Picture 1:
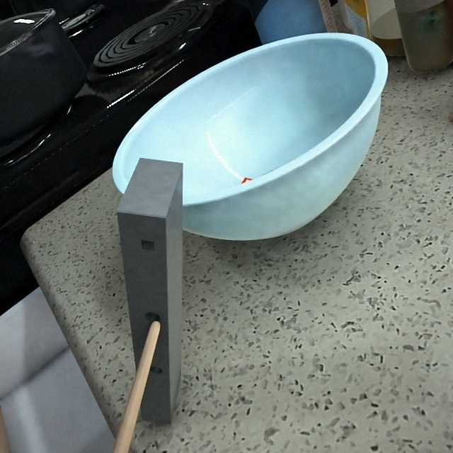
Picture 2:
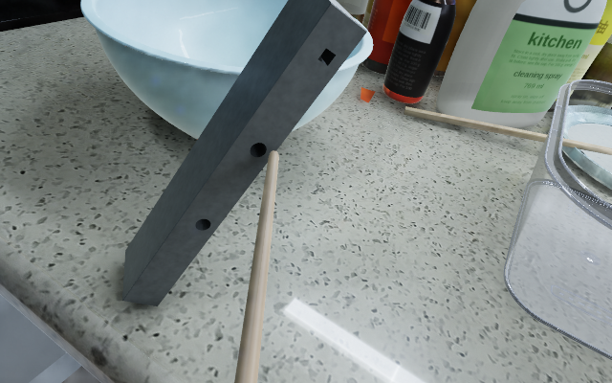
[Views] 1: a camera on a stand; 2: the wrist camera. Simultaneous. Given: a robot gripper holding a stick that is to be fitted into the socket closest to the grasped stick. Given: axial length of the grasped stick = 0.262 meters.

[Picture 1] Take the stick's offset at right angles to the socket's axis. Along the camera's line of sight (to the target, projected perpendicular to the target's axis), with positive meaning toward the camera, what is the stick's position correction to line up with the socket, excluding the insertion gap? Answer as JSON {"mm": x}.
{"mm": -4.7}

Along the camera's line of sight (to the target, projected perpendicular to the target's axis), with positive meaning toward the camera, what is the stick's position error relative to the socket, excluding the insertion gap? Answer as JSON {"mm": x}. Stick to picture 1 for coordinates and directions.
{"mm": 4.7}

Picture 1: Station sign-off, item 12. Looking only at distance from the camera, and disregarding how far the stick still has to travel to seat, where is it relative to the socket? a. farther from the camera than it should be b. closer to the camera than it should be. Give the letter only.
b

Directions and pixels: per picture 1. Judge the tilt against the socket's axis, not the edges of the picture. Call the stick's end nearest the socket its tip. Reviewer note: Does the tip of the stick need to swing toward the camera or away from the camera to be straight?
The tip needs to swing 24° away from the camera.

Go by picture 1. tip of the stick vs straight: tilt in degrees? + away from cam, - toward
-24°

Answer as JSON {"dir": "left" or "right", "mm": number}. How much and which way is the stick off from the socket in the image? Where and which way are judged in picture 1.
{"dir": "right", "mm": 2.1}
